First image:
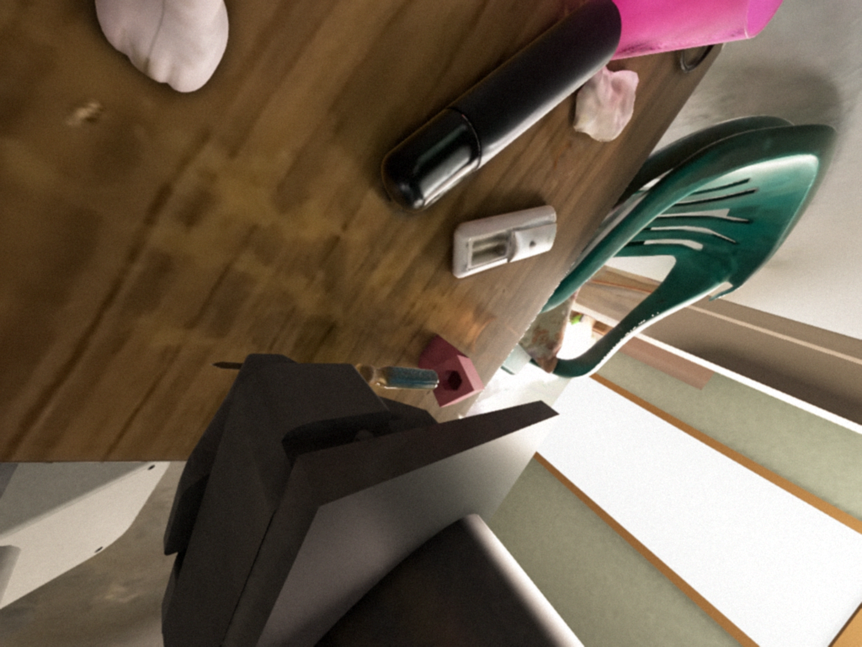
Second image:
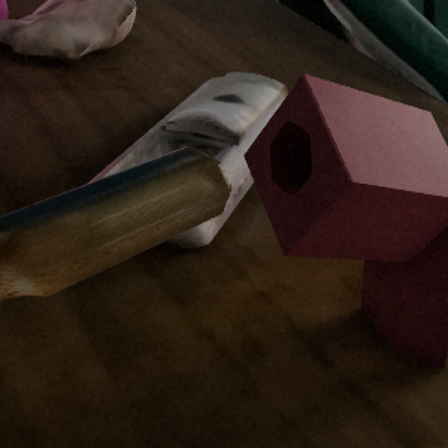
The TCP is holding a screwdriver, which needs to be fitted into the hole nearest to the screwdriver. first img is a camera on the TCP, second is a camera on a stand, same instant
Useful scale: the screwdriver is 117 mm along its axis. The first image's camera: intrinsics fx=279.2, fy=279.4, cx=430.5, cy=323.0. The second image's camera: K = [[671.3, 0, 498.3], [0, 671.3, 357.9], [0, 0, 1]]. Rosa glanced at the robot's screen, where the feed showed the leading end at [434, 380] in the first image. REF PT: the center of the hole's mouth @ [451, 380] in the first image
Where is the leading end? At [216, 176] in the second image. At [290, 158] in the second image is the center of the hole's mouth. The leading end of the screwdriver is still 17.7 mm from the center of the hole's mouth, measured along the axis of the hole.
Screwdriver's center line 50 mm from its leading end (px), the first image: [365, 375]
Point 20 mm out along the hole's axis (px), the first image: [441, 380]
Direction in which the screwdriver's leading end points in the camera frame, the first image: [0.74, 0.18, 0.64]
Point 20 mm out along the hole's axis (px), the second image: [202, 142]
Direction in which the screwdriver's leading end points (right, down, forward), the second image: [0.54, -0.53, 0.66]
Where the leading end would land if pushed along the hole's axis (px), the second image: [292, 186]
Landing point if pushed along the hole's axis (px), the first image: [442, 380]
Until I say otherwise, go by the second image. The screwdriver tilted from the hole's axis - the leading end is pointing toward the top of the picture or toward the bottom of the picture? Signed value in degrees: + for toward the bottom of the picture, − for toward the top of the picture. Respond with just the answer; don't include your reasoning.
-26.5
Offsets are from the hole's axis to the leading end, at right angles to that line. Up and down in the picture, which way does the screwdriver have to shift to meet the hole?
Up
